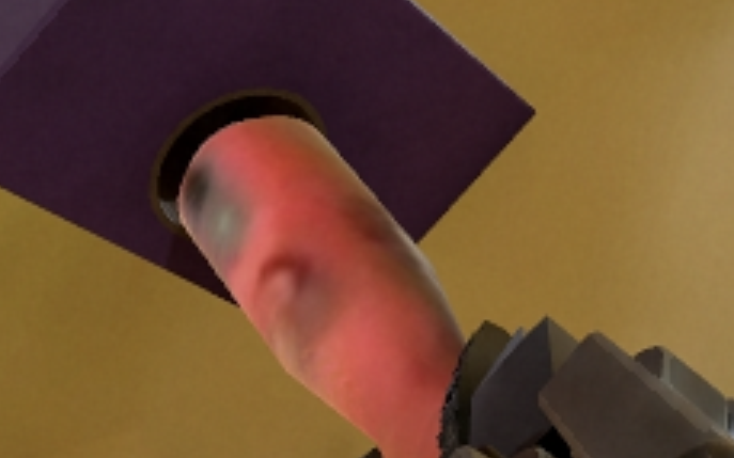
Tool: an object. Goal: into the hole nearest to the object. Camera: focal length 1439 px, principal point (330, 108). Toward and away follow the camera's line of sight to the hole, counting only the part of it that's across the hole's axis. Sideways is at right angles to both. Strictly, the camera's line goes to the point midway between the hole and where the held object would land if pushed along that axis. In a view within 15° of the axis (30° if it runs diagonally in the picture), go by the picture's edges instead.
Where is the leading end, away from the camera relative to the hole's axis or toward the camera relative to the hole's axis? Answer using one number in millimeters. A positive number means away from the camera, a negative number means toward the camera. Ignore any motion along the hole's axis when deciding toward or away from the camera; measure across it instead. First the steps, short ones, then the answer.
Leading end at (241, 163), hole at (241, 166)
Gap along the axis ≈ 3.2 mm
Pushed straight in, it lands at (231, 151)
Its miss has a component of 19.1 px toward the camera
Scale that way ≈ 5.09 px/mm
Offset = 19.1 / 5.09 = 3.8 mm
Answer: -3.8
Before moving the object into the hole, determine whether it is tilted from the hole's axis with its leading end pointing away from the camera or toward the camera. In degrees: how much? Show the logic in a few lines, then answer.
Leading end at (241, 163)
30 mm back along its center line: (348, 305)
If it were straight, that would be at (351, 301)
The difference has a component of 1.3 px away from the camera
At about 5.04 px/mm, that's 1.3 / 5.04 = 0.3 mm
Its back end leans asin(0.3 / 30) = 1° that way, so its leading end points toward the camera
Answer: Toward, 1°
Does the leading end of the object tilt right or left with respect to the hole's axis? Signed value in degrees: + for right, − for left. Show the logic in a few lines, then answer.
Leading end at (241, 163)
30 mm back along its center line: (348, 305)
If it were straight, that would be at (351, 301)
The difference has a component of 4.9 px left
At about 8.25 px/mm, that's 4.9 / 8.25 = 0.6 mm
Its back end leans asin(0.6 / 30) = 1° that way, so its leading end points right
Answer: 1
